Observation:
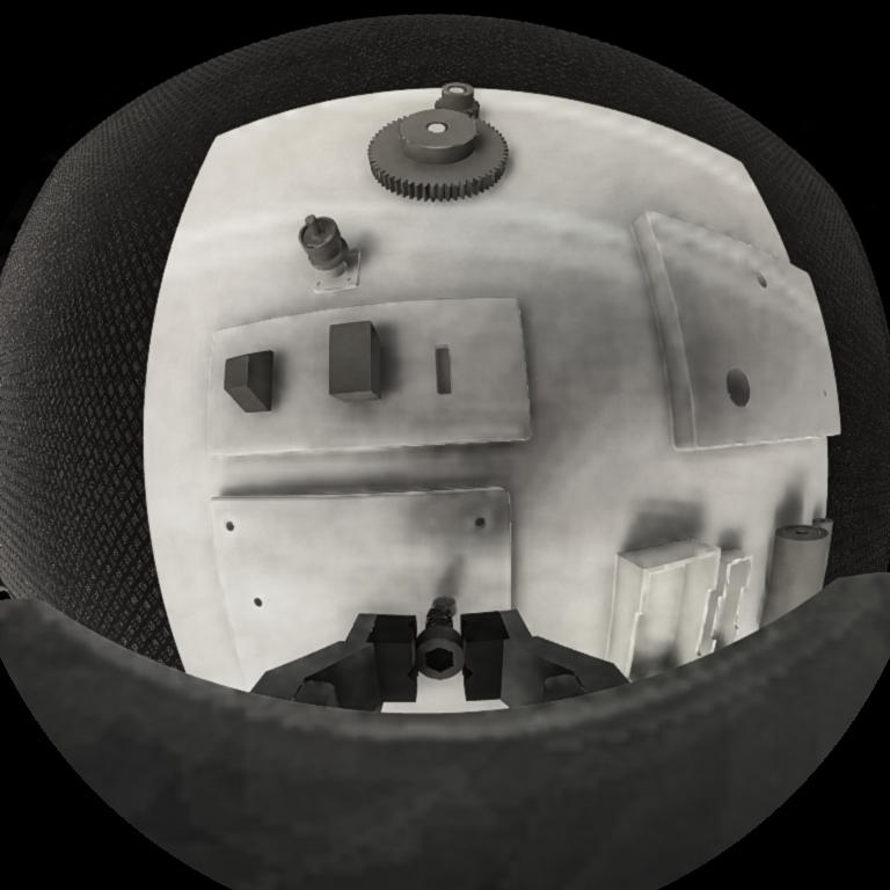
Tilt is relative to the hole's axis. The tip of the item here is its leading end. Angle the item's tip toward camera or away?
toward

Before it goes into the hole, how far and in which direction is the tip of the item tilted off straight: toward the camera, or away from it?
4° away from the camera

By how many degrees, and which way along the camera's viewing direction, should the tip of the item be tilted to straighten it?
4° toward the camera

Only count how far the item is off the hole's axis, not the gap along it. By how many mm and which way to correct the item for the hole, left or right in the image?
2 mm right

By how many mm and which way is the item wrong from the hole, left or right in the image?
2 mm left

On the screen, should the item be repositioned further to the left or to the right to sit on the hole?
It should be repositioned further to the right.
